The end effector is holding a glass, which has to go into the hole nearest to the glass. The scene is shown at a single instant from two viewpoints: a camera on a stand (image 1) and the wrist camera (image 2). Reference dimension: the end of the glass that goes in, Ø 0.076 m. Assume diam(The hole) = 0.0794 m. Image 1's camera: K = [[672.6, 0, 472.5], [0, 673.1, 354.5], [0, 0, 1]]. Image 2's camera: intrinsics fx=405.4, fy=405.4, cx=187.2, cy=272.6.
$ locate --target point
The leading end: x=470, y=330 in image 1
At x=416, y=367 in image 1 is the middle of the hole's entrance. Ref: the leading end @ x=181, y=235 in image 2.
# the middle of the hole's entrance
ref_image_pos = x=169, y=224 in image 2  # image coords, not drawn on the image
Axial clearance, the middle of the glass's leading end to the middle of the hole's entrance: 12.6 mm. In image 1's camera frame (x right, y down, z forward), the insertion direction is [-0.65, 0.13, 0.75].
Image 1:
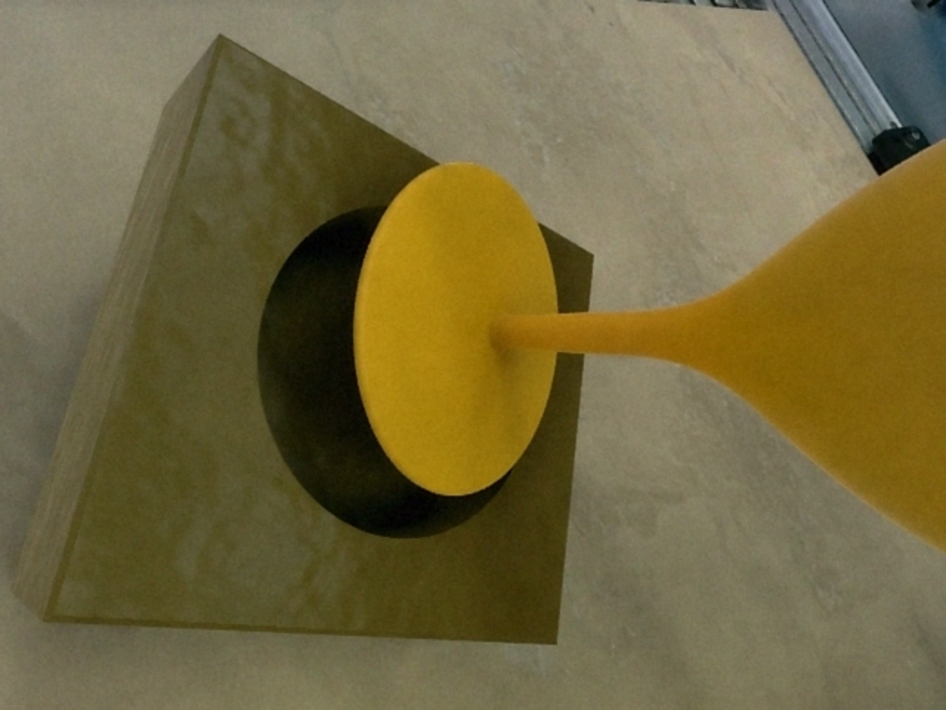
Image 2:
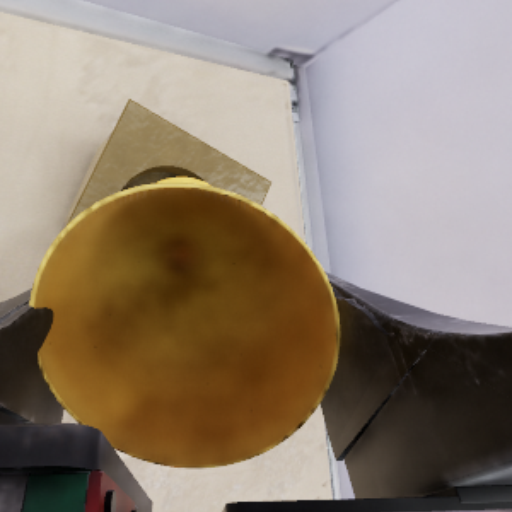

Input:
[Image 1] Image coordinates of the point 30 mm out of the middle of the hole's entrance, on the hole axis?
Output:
x=501, y=351
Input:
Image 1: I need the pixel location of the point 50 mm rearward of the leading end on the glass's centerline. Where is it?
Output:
x=681, y=335
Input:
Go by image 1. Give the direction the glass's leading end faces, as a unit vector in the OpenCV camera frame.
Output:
[-0.81, -0.04, 0.59]
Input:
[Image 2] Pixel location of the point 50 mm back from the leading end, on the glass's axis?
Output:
x=182, y=250
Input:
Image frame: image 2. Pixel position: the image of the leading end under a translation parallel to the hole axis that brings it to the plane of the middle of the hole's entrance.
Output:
x=177, y=235
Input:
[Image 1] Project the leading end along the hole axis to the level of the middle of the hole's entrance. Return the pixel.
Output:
x=437, y=338
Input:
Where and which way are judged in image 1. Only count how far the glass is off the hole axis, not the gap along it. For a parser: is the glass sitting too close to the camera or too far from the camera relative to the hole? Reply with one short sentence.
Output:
It is too far from the camera.
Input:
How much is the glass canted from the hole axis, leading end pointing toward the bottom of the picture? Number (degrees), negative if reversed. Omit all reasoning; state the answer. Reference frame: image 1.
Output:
-12
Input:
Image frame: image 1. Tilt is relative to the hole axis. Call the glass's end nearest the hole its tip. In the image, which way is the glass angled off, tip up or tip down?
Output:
Tip up
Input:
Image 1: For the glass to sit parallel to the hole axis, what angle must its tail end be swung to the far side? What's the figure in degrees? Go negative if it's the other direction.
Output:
-11
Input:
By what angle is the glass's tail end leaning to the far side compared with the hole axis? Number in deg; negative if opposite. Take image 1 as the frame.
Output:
11
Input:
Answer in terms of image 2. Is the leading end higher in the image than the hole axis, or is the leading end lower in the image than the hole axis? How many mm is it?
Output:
Lower, 8.1 mm
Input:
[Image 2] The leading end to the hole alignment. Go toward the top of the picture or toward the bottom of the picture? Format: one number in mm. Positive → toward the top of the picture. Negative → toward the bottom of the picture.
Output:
8.1
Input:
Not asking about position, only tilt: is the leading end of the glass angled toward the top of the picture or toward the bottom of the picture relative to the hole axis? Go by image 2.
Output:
Up
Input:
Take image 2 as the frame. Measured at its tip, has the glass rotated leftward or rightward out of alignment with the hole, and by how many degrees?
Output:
Rightward, 11°
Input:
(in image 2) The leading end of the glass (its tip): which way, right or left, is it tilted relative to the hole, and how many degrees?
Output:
Right, 11°
